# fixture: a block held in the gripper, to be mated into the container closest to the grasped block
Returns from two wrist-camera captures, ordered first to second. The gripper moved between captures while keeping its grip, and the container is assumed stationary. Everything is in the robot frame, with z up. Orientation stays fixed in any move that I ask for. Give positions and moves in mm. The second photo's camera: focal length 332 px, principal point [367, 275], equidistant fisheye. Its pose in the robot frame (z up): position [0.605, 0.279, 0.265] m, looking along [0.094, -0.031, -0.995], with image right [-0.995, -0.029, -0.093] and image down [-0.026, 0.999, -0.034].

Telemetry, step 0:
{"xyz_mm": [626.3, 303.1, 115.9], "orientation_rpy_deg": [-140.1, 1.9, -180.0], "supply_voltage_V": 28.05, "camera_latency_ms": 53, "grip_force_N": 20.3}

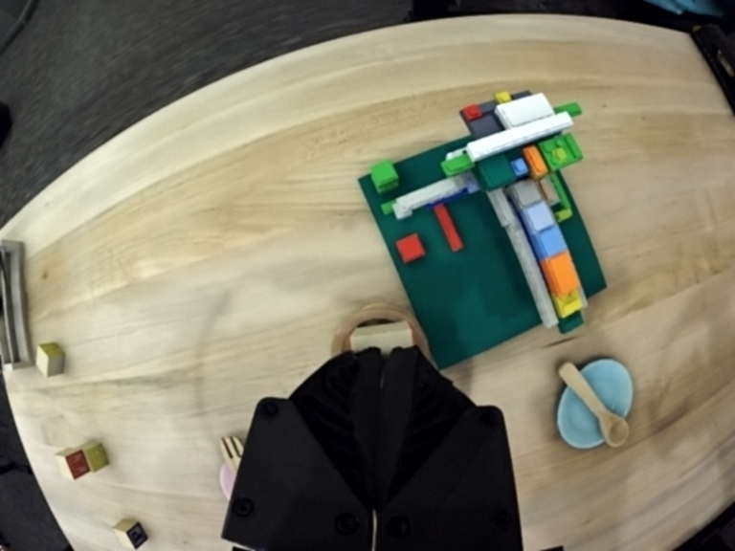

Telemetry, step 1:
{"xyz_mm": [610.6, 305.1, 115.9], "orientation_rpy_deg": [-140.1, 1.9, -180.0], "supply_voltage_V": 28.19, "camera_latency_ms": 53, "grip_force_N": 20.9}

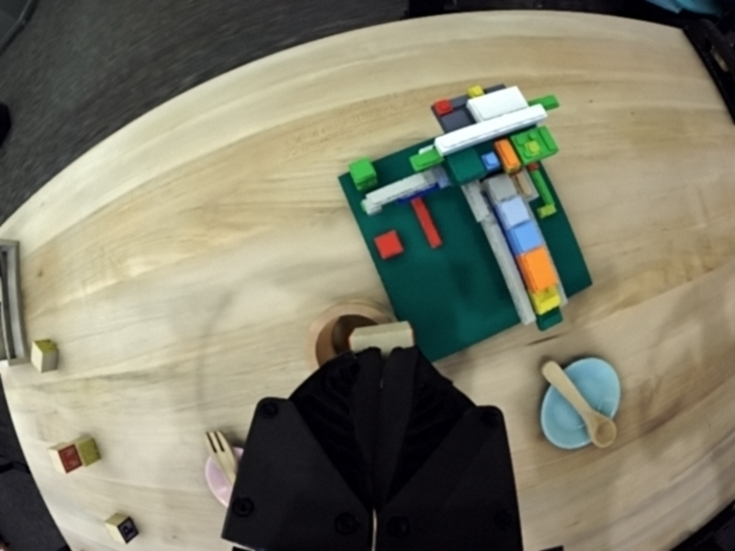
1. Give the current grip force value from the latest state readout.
20.9 N

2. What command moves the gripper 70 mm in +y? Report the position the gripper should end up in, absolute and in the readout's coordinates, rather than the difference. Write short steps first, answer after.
Now at [610.6, 305.1, 115.9]
Move by [0.0, 70.0, 0.0]
x: 610.6 + 0.0 = 610.6
y: 305.1 + 70.0 = 375.1
z: 115.9 + 0.0 = 115.9
Final answer: [610.6, 375.1, 115.9]
